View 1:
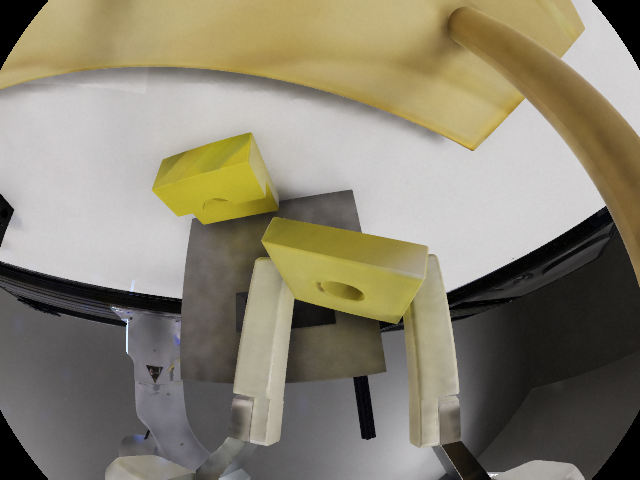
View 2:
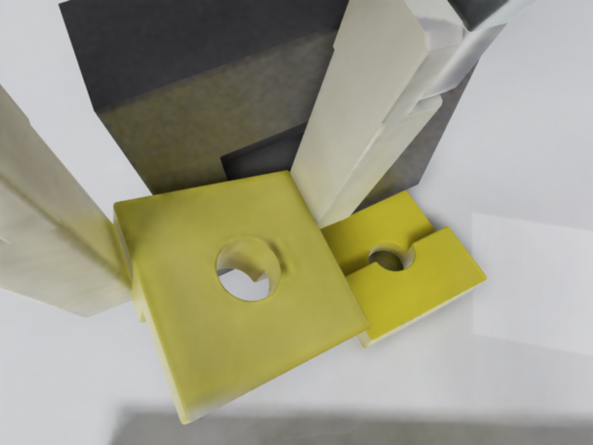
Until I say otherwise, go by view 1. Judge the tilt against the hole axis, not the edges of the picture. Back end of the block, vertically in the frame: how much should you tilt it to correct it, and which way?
7°, down
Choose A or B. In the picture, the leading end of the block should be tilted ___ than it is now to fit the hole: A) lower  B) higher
B
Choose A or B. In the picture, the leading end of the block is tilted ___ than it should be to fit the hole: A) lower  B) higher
A
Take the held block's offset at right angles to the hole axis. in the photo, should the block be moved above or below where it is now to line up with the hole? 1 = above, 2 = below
2
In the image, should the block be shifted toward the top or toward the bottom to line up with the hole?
Toward the bottom
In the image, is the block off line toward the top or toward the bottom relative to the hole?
Toward the top
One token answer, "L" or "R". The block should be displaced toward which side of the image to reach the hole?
L
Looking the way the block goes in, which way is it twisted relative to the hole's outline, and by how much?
Clockwise, 23°
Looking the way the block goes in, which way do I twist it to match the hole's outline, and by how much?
Counterclockwise, 23°
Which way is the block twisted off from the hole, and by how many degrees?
Clockwise, 23°
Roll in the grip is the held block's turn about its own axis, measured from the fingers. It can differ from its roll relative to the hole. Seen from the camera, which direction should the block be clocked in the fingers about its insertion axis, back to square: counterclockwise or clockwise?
counterclockwise
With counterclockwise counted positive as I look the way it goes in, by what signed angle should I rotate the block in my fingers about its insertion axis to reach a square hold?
16°
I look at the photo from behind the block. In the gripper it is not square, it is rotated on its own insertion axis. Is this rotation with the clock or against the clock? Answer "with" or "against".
with
